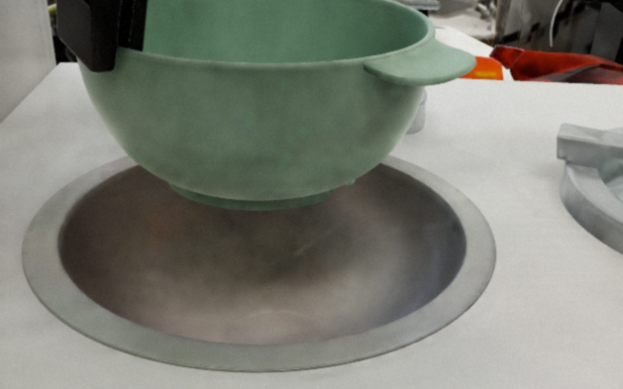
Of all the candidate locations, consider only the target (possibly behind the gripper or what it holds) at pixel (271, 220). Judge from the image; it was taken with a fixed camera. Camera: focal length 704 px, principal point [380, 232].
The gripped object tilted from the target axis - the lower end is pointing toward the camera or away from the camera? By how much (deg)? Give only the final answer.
toward, 1°
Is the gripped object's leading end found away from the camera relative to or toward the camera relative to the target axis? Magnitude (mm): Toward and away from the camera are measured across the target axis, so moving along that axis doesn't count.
away, 16.2 mm
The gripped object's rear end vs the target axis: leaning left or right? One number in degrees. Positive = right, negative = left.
-1
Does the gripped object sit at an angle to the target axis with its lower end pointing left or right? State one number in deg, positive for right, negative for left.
1
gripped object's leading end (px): [262, 167]
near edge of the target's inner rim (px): [273, 344]
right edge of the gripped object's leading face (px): [358, 166]
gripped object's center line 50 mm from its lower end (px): [258, 32]
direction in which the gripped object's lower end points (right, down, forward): [-0.05, 0.87, 0.48]
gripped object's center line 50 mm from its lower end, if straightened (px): [261, 32]
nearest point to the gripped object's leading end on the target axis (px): [271, 186]
